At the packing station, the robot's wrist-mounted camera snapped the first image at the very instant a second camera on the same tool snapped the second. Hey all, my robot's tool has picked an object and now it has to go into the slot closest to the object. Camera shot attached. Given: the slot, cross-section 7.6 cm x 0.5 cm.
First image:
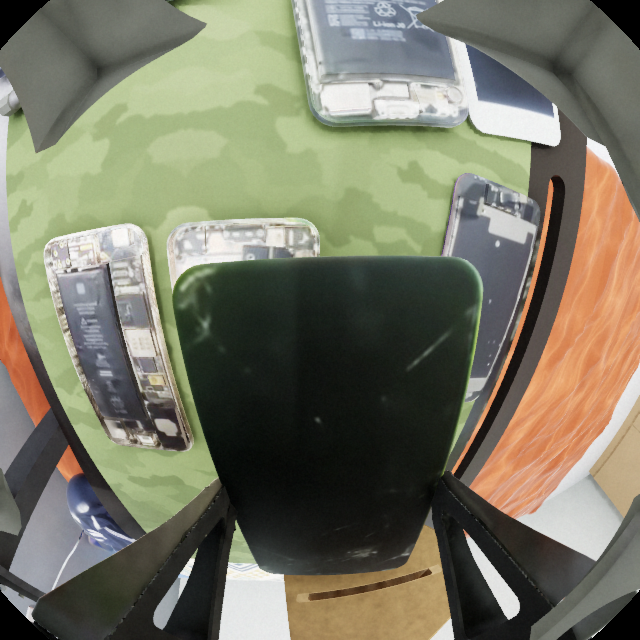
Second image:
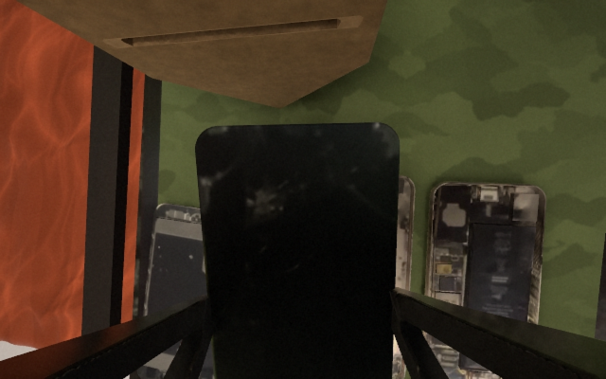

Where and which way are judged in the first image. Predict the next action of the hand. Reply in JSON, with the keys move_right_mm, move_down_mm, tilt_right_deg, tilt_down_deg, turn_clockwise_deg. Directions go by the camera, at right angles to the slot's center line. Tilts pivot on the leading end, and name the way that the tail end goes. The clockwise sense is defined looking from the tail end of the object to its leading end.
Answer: {"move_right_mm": 23.2, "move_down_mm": 3.8, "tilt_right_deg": 1, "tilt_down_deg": 7, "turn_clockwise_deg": -7}
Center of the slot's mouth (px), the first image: (372, 587)
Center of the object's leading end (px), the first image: (333, 573)
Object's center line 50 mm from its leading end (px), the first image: (333, 530)
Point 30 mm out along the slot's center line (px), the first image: (379, 576)
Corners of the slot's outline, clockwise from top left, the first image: (308, 593), (430, 567), (432, 574), (309, 601)
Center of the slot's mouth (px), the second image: (226, 33)
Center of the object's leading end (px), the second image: (297, 124)
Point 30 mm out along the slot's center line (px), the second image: (229, 123)
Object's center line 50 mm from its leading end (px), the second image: (300, 256)
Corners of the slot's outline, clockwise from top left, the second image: (119, 38), (339, 18), (339, 28), (130, 46)
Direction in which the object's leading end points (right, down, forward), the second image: [-0.02, -0.99, -0.15]
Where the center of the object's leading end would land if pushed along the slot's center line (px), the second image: (295, 39)
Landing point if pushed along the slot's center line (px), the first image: (332, 584)
